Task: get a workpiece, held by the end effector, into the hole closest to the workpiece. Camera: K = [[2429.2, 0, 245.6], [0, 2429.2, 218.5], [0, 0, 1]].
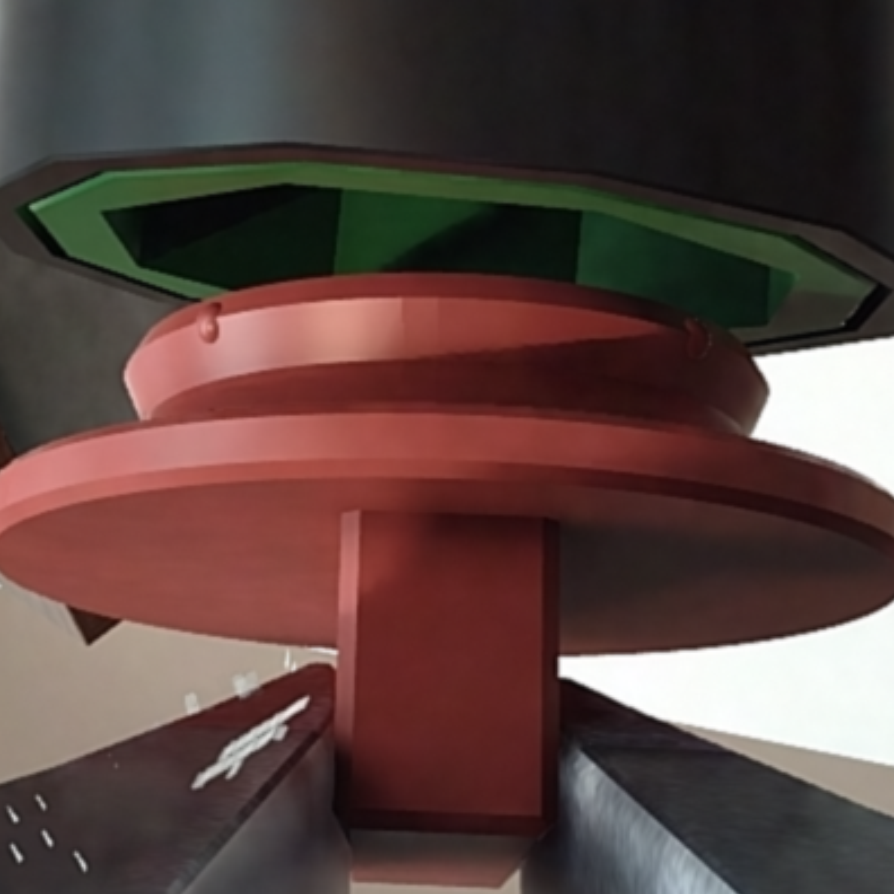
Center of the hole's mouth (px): (444, 271)
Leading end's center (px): (444, 367)
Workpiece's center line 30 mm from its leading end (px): (434, 845)
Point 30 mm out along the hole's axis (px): (397, 748)
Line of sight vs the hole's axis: 79°
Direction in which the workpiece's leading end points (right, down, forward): [0.05, -0.94, 0.33]
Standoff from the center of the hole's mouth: 5.8 mm
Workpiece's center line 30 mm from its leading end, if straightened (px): (397, 844)
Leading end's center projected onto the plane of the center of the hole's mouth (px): (452, 279)
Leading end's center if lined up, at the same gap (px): (435, 360)
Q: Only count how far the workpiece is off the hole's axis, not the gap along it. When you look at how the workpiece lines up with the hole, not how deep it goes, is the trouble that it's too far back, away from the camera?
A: Yes
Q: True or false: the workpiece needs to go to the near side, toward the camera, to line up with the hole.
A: True
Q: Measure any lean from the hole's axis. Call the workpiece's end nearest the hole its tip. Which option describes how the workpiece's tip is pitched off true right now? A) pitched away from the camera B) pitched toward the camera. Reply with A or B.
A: A
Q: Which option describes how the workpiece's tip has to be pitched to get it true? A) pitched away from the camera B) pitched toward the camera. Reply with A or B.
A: B
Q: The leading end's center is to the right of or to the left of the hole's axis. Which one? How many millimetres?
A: Right, 0.6 mm
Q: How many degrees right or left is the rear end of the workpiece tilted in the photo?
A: 4° right.
